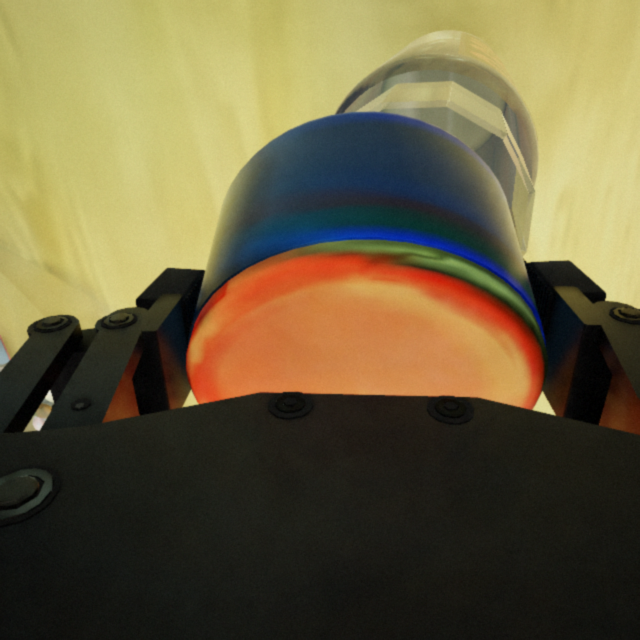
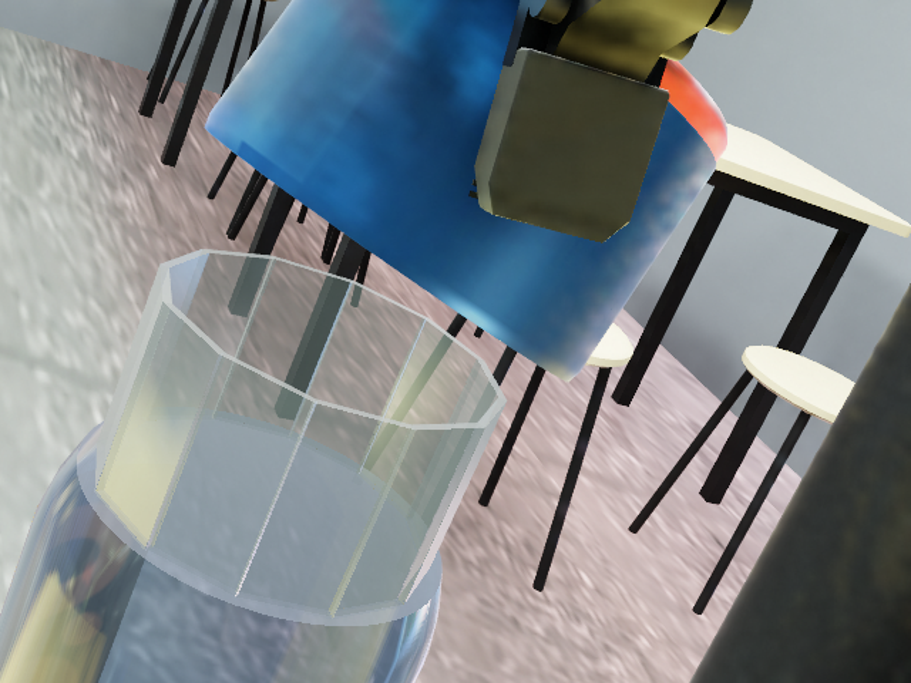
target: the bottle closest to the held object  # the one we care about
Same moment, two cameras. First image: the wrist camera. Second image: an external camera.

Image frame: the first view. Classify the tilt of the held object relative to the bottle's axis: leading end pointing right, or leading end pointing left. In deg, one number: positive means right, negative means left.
-14
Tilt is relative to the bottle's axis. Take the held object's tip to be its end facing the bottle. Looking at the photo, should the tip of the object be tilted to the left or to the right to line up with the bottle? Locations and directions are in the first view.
To the right.
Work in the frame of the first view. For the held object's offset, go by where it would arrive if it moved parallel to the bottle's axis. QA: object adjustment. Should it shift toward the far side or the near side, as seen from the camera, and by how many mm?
Near side, 2.9 mm
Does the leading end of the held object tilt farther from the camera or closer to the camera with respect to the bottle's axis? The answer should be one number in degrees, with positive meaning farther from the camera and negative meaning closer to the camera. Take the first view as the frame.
-13
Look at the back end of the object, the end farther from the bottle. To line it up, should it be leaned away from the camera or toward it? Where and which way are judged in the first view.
Toward it
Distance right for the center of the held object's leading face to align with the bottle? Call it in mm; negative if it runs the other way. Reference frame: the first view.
9.5
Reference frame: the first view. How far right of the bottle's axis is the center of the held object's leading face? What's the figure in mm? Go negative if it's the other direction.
-9.5
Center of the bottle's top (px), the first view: (412, 221)
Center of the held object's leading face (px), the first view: (361, 247)
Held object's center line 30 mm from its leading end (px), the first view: (361, 350)
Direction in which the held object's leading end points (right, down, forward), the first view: [0.05, -0.73, 0.68]
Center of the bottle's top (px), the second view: (337, 333)
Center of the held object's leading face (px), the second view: (389, 255)
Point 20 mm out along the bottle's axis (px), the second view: (384, 216)
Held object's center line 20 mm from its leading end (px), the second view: (470, 139)
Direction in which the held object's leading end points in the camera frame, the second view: [-0.57, 0.82, 0.06]
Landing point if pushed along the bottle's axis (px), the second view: (346, 360)
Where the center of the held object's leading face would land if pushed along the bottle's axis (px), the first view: (372, 220)
